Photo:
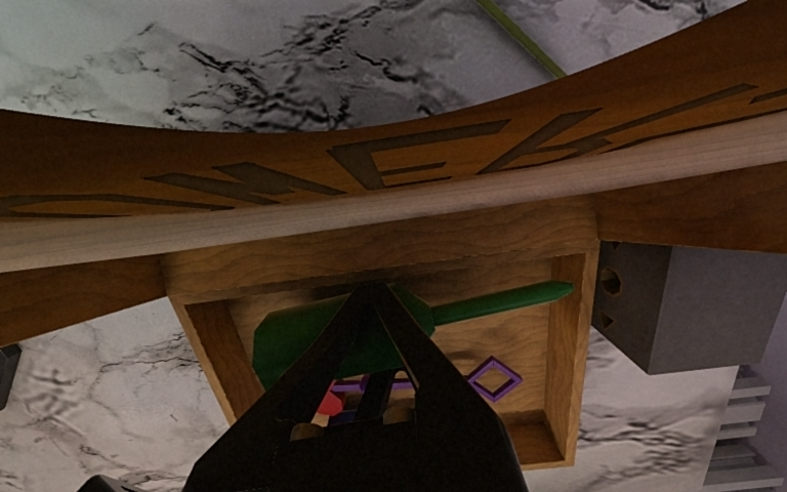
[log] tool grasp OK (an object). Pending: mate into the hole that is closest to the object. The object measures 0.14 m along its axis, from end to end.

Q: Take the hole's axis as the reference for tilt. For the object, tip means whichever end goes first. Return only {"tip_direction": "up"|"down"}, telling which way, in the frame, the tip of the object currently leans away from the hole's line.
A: {"tip_direction": "up"}

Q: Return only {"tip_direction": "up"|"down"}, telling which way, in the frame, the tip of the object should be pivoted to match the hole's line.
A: {"tip_direction": "down"}

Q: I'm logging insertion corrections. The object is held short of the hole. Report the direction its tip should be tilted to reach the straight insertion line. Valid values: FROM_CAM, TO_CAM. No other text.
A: FROM_CAM

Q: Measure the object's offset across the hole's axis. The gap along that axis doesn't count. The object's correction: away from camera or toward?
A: Away from the camera.

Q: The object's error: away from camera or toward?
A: Toward the camera.

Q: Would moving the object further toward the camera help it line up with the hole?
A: No
